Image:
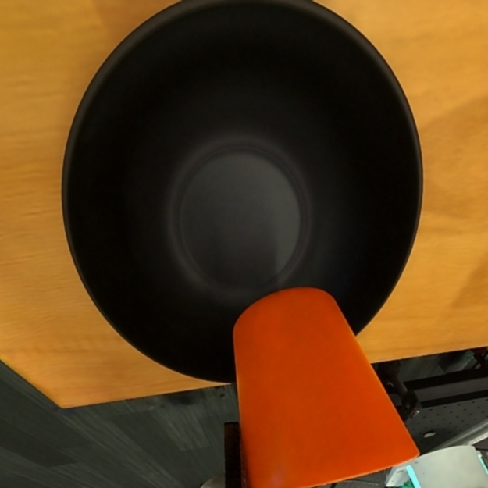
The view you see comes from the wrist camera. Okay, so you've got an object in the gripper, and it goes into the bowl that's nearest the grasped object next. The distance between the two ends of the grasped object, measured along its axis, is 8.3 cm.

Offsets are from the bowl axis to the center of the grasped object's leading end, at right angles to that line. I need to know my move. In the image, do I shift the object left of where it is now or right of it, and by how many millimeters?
Left of it, 9 mm
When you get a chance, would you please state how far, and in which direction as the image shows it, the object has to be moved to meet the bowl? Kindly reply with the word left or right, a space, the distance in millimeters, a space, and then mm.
left 9 mm
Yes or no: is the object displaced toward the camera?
No
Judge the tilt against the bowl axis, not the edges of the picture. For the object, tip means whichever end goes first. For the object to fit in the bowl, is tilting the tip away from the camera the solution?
Yes
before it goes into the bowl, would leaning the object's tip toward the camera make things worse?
yes
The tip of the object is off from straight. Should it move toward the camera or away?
away
